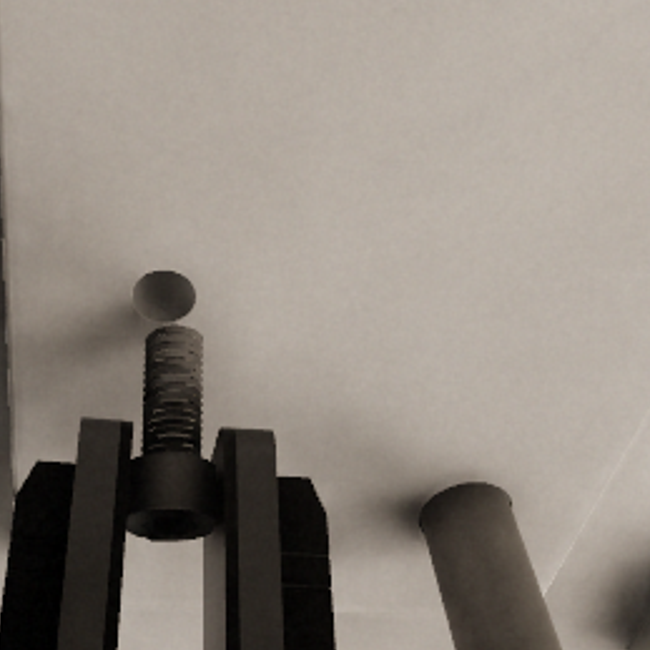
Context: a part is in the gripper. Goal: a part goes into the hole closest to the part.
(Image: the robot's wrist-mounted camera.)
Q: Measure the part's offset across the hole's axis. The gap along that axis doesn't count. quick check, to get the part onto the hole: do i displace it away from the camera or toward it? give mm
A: toward the camera, 3.2 mm

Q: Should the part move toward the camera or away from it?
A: toward

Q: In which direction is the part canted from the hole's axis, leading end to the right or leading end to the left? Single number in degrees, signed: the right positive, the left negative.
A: 3

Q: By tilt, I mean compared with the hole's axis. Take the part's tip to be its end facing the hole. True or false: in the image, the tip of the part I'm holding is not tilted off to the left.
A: True

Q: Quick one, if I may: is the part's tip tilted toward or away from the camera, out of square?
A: Toward

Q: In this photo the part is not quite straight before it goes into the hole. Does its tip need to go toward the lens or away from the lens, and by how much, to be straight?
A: Away from the lens, 21°

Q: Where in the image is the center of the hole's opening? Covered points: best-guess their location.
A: [163, 297]

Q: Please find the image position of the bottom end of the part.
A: [174, 339]

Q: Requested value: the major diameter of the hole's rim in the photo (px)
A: 62

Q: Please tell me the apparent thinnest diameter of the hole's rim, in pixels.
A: 50

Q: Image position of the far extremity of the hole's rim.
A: [164, 322]

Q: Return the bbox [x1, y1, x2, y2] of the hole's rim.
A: [132, 271, 194, 322]

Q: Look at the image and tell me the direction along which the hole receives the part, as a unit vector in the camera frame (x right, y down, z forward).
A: [-0.05, -0.70, 0.71]

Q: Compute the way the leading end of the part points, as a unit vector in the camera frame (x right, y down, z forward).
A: [0.00, -0.91, 0.41]

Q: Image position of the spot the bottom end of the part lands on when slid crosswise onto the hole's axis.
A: [164, 321]

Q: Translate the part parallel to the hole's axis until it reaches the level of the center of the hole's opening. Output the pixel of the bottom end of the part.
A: [173, 315]

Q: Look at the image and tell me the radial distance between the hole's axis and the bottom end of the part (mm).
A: 3.5
